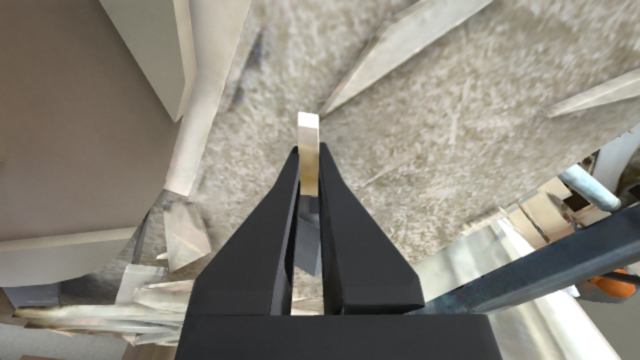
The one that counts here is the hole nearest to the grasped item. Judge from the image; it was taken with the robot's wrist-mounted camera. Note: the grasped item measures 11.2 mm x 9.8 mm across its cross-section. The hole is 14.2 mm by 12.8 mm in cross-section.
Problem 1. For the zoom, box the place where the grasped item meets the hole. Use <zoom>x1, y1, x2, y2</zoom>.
<zoom>250, 100, 370, 220</zoom>
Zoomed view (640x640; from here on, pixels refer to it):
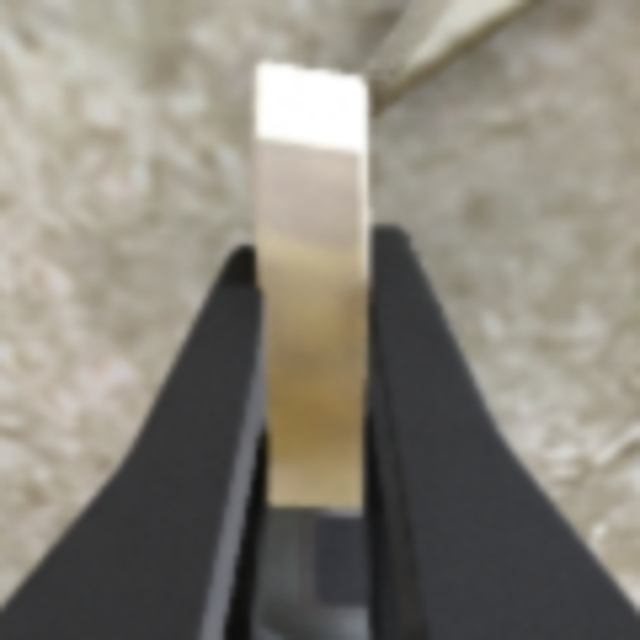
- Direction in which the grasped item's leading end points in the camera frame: [-0.02, 0.65, 0.76]

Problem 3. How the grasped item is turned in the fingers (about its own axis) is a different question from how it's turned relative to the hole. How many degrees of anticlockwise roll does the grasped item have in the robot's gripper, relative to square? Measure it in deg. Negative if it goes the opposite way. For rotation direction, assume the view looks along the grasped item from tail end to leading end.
-1
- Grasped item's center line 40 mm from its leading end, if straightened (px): (348, 135)
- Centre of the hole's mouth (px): (378, 561)

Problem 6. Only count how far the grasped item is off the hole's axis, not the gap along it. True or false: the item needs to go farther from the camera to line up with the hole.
False

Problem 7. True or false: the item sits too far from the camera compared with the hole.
True
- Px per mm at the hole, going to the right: 9.4
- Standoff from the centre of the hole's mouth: 8.3 mm

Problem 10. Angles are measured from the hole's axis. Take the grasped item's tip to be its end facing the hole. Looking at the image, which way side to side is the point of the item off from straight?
Right
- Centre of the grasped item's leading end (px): (319, 474)
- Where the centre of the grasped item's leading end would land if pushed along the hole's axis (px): (314, 529)

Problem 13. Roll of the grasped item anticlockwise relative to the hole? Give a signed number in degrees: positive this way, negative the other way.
0

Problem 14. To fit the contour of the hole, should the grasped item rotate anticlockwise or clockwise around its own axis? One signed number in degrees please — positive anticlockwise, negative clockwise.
0
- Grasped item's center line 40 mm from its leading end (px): (313, 168)

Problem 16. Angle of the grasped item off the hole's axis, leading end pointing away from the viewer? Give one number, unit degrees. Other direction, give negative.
+7
